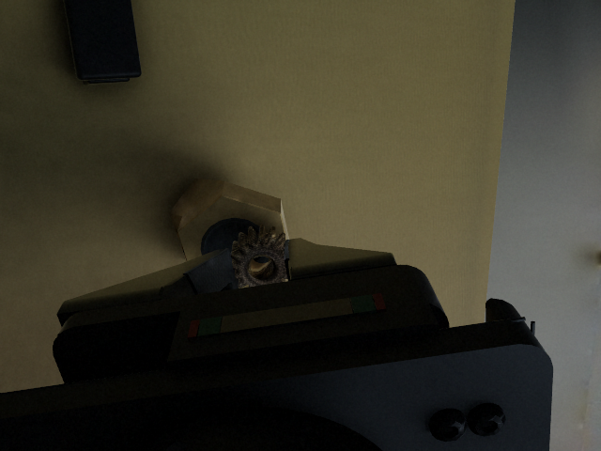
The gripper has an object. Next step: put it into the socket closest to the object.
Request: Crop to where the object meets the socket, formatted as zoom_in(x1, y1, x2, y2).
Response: zoom_in(150, 100, 360, 310)
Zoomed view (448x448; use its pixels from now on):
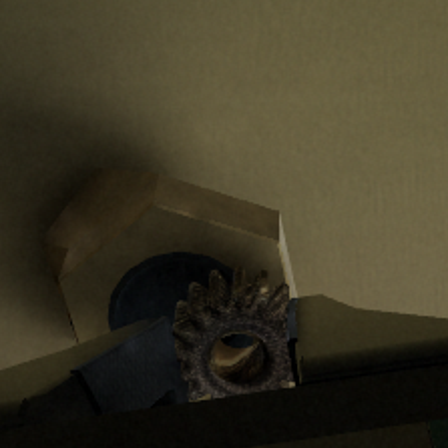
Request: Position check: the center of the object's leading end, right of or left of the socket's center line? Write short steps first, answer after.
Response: Leading end at (239, 326), socket at (182, 318)
Gap along the axis ≈ 3.4 mm
Pushed straight in, it lands at (240, 316)
Its miss has a component of 56.7 px right
Scale that way ≈ 6.24 px/mm
Offset = 56.7 / 6.24 = 9.1 mm
Final answer: right
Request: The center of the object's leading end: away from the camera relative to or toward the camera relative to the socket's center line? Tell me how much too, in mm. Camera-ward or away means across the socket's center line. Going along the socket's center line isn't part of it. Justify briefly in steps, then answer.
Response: Leading end at (239, 326), socket at (182, 318)
Gap along the axis ≈ 3.4 mm
Pushed straight in, it lands at (240, 316)
Its miss has a component of 6.8 px toward the camera
Scale that way ≈ 5.42 px/mm
Offset = 6.8 / 5.42 = 1.3 mm
Final answer: toward, 1.3 mm
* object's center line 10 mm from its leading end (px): (238, 354)
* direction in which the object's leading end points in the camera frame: [-0.04, -0.38, 0.92]
